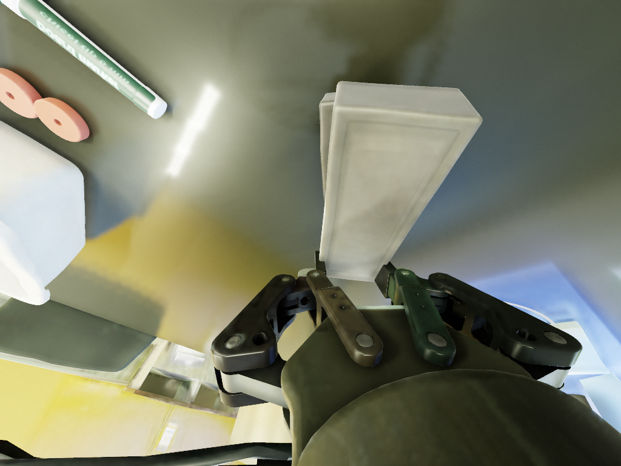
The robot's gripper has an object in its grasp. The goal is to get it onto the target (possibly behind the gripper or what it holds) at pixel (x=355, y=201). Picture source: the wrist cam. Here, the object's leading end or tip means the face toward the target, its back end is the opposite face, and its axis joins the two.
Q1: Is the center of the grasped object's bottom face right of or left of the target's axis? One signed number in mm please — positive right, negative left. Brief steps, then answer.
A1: Leading end at (361,201), target at (355,201)
Gap along the axis ≈ 16.3 mm
Pushed straight on, it lands at (361,187)
Its miss has a component of 5.8 px right
Scale that way ≈ 1.41 px/mm
Offset = 5.8 / 1.41 = 4.1 mm
Final answer: 4.1
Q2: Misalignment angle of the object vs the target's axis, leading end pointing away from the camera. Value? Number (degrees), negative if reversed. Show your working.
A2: Leading end at (361,201)
20 mm back along its center line: (363,224)
If it were straight, that would be at (362,221)
The difference has a component of 3.6 px away from the camera
At about 1.28 px/mm, that's 3.6 / 1.28 = 2.8 mm
Its back end leans asin(2.8 / 20) = 8° that way, so its leading end points toward the camera
Final answer: -8
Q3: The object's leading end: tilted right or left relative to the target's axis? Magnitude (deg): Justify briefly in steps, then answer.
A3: Leading end at (361,201)
20 mm back along its center line: (363,224)
If it were straight, that would be at (362,221)
The difference has a component of 0.8 px right
At about 1.77 px/mm, that's 0.8 / 1.77 = 0.5 mm
Its back end leans asin(0.5 / 20) = 1° that way, so its leading end points left
Final answer: 1° left
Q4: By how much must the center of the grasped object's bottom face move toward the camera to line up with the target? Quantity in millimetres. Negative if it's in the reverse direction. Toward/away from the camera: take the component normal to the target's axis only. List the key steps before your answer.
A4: Leading end at (361,201), target at (355,201)
Gap along the axis ≈ 16.3 mm
Pushed straight on, it lands at (361,187)
Its miss has a component of 13.3 px toward the camera
Scale that way ≈ 1.16 px/mm
Offset = 13.3 / 1.16 = 11.5 mm
Final answer: -11.5
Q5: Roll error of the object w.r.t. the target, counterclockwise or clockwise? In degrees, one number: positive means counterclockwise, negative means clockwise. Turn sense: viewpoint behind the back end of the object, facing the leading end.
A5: -8
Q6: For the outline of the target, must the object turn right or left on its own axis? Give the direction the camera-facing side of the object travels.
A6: Left
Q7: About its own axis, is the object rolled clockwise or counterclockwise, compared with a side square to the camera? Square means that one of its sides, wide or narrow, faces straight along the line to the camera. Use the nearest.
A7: Clockwise
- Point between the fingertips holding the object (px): (346,260)
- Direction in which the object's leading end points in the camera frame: [0.11, -0.79, 0.60]
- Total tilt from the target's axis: 8°
